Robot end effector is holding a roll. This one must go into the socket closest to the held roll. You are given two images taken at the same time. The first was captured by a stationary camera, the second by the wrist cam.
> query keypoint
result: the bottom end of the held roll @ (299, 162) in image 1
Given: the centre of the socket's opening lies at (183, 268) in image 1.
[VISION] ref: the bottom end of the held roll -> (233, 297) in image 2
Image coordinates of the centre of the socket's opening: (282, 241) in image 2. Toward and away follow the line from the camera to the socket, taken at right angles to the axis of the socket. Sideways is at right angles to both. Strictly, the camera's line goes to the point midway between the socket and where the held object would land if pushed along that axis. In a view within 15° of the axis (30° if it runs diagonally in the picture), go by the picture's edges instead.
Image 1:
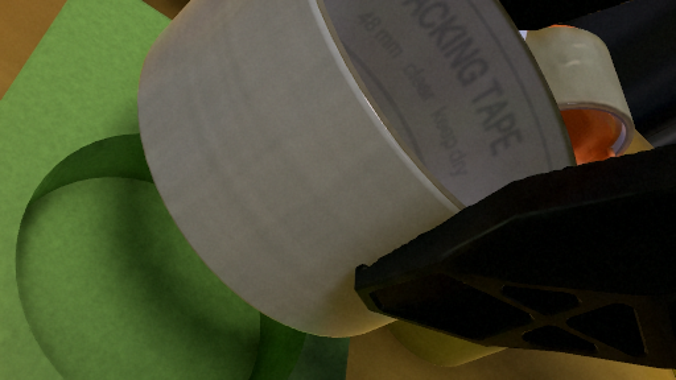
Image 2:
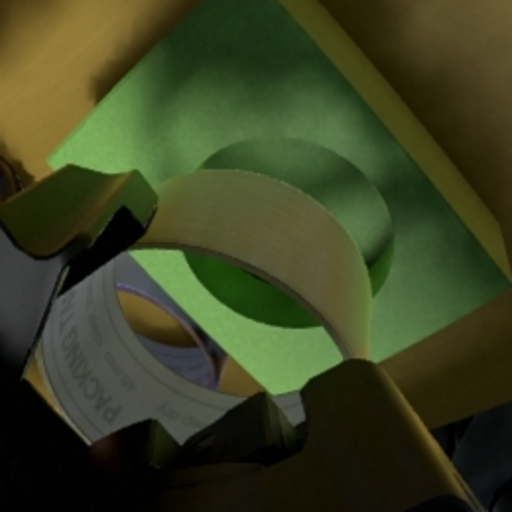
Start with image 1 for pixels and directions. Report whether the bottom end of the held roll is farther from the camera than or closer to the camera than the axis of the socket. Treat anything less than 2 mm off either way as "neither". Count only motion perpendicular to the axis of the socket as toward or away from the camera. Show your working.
Image 1: leading end at (299, 162), socket at (183, 268)
Image 2: leading end at (233, 297), socket at (282, 241)
Let g be the gap along the axis, d the offset away from image 1's camera, and s the offset downward in image 1
s ≈ -2.6 mm
In image 1 it looks 34.0 mm out along the axis: 0.57 g + 0.82 d + 0.01 s = 34.0
In image 2 it looks 20.8 mm out along the axis: 0.54 g - 0.72 d - 0.44 s = 20.8
Solving: g = 47.6 mm, d = 8.4 mm
Answer: farther
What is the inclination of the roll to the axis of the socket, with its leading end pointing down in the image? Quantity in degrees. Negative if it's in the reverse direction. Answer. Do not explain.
-3
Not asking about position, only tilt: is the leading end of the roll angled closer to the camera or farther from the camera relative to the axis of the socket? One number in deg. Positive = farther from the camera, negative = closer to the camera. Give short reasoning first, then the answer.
Leading end at (299, 162)
30 mm back along its center line: (399, 93)
If it were straight, that would be at (390, 89)
The difference has a component of 6.0 px farther from the camera
At about 2.67 px/mm, that's 6.0 / 2.67 = 2.2 mm
Its rear end leans asin(2.2 / 30) = 4° that way, so its leading end points closer to the camera
Answer: -4
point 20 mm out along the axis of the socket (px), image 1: (222, 238)
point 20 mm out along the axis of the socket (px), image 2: (269, 270)
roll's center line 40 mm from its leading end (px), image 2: (193, 382)
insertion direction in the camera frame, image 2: [0.23, -0.33, 0.92]
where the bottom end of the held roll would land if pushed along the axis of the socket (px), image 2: (270, 221)
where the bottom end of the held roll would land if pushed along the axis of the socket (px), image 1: (198, 244)
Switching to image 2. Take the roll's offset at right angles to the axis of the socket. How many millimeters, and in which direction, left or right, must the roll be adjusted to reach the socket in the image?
6.8 mm, right
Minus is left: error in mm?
-6.8 mm
